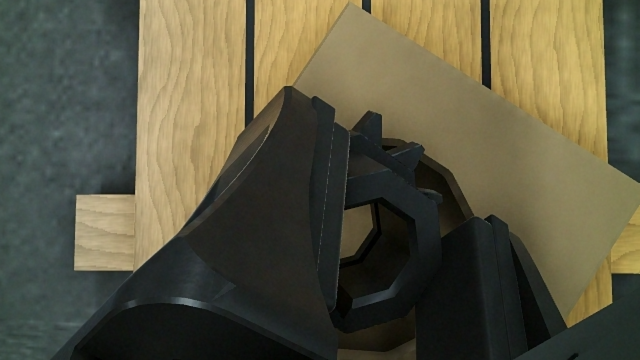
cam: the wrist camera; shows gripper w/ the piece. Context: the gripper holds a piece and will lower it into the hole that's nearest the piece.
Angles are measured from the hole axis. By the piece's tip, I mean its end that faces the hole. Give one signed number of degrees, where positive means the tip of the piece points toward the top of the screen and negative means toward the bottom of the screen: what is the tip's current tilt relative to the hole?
18

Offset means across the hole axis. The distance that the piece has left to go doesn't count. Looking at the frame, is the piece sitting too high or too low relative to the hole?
Too high

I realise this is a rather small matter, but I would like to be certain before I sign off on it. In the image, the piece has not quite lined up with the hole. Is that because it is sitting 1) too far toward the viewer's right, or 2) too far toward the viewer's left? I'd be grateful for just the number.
2

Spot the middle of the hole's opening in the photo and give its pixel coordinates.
[365, 247]

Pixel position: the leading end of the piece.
[330, 219]

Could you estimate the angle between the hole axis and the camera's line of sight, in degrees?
1

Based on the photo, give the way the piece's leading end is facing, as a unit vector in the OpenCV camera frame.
[-0.30, -0.23, 0.93]

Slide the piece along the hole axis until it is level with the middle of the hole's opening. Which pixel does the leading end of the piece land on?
[332, 220]

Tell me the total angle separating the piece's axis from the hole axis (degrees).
28
